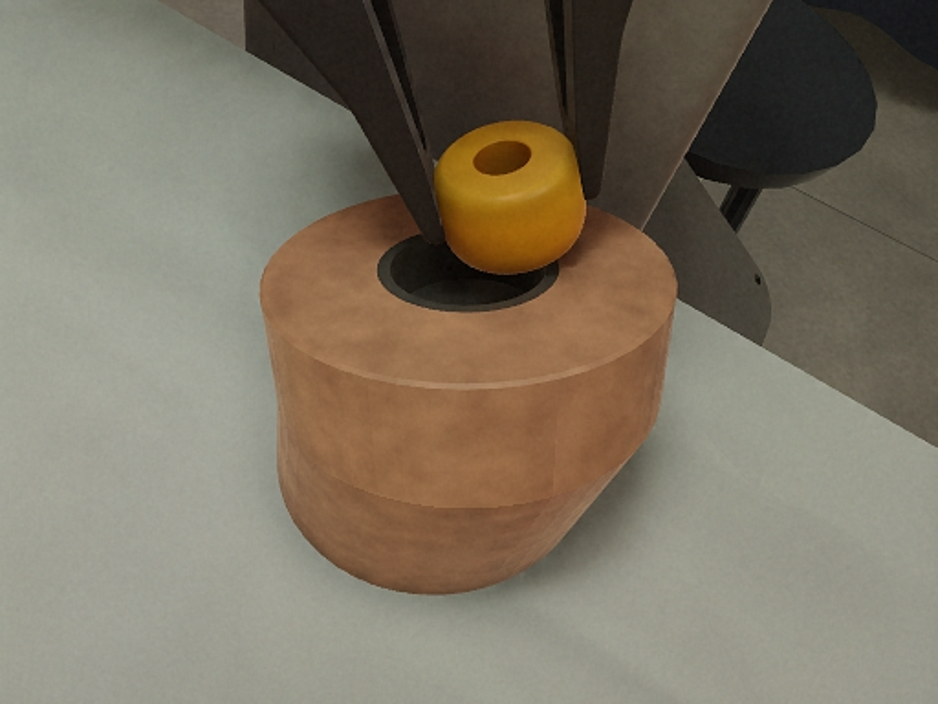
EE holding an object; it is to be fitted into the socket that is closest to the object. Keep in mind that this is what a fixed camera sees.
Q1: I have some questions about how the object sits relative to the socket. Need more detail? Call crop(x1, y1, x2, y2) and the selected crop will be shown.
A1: crop(330, 40, 710, 420)
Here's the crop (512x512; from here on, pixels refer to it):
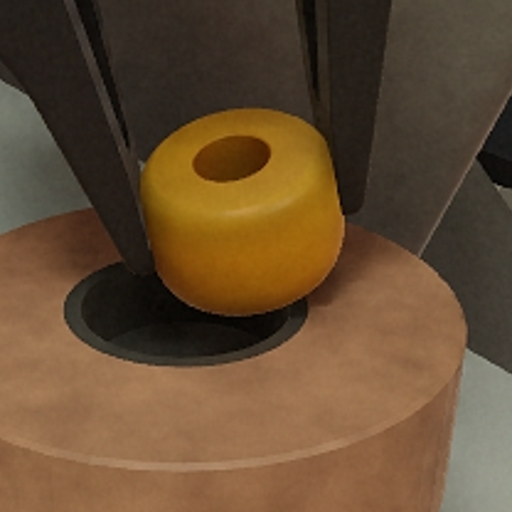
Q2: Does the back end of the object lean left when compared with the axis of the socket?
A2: Yes
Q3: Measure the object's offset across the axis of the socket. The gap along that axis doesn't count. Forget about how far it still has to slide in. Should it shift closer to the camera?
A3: Yes
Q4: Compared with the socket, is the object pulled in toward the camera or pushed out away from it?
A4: Pushed out
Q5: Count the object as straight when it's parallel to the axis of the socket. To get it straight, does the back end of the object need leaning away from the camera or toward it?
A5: Away from the camera
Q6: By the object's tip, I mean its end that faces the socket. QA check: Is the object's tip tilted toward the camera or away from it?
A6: The tip is tilted 14° away from the camera.
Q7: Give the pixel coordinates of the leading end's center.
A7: (251,261)
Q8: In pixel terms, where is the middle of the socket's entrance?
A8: (185,304)
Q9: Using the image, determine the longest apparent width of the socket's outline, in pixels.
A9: 210 px
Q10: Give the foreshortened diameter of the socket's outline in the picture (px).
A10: 99 px
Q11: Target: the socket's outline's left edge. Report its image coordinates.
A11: (81,303)
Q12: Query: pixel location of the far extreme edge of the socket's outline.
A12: (188,258)
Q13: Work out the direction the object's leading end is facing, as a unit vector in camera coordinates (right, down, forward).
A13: [0.19, 0.66, 0.73]
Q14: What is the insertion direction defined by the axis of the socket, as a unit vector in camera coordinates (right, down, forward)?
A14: [0.01, 0.83, 0.55]
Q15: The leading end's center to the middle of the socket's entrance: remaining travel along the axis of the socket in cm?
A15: 0.34 cm
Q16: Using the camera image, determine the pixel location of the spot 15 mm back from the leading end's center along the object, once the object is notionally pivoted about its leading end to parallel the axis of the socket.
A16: (253,163)
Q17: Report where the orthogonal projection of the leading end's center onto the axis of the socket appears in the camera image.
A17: (185,283)
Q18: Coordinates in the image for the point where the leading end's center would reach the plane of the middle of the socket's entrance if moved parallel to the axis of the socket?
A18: (250,282)
